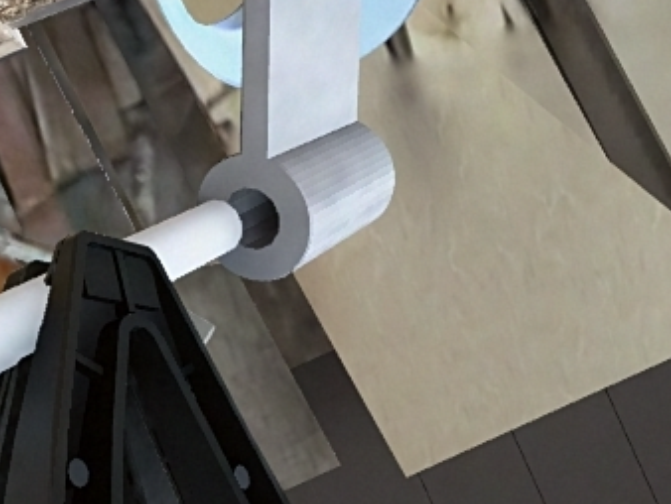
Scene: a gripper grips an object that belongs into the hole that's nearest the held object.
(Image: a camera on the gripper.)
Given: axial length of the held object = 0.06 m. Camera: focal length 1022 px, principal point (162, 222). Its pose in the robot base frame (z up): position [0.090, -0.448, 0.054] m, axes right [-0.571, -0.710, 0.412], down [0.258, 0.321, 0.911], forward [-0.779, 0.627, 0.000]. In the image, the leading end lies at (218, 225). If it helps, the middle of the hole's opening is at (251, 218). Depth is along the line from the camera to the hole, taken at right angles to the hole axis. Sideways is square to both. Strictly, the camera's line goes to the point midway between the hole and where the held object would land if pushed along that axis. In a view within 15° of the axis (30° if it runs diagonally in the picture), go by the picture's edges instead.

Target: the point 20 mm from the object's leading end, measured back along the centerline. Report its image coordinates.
(141, 263)
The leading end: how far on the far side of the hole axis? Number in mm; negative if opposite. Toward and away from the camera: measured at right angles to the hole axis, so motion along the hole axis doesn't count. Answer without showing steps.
+3.9
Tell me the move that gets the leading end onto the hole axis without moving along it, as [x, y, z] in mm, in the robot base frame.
[0.0, -4.0, 1.0]
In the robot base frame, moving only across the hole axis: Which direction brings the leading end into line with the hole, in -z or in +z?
+z
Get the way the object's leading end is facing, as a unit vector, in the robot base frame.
[-1.00, 0.03, 0.00]
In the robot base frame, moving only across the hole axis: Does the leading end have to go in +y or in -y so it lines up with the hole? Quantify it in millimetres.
4.0 mm -y
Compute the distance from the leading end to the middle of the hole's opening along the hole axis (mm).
2.7
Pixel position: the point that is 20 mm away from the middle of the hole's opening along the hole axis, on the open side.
(175, 257)
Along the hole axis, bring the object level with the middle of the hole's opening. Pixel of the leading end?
(228, 221)
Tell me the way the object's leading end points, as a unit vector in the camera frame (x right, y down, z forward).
[0.55, -0.24, 0.80]
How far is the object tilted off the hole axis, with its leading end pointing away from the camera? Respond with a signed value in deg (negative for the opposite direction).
+1
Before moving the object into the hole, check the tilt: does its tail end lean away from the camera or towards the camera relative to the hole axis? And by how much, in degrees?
1° towards
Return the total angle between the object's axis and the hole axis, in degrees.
1
